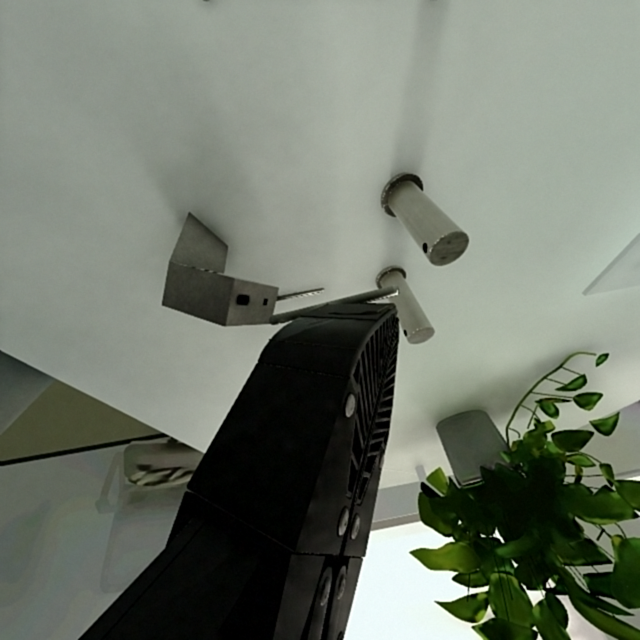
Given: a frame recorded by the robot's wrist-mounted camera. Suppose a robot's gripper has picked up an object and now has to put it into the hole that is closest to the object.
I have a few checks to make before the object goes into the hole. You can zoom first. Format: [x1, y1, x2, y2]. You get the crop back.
[200, 240, 340, 380]
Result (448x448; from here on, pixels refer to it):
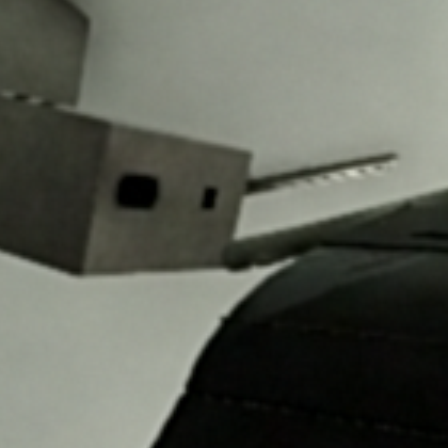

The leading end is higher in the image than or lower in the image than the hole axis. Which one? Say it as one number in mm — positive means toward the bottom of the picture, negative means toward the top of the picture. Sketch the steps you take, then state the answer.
Leading end at (224, 260), hole at (137, 191)
Gap along the axis ≈ 17.5 mm
Pushed straight in, it lands at (119, 228)
Its miss has a component of 40.3 px toward the bottom of the picture
Scale that way ≈ 7.1 px/mm
Offset = 40.3 / 7.1 = 5.7 mm
Answer: 5.7

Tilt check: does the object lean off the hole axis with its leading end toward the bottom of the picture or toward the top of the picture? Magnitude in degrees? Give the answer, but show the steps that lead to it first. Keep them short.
Leading end at (224, 260)
10 mm back along its center line: (292, 243)
If it were straight, that would be at (289, 280)
The difference has a component of 36.1 px toward the top of the picture
At about 7.78 px/mm, that's 36.1 / 7.78 = 4.6 mm
Its rear end leans asin(4.6 / 10) = 27° that way, so its leading end points toward the bottom of the picture
Answer: Down, 27 degrees

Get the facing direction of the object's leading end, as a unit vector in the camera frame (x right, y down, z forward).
[-0.94, 0.22, 0.26]

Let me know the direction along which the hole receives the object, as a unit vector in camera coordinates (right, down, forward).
[-0.91, -0.25, 0.34]

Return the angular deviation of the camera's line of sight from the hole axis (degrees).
52 degrees

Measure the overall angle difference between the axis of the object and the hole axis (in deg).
28 degrees
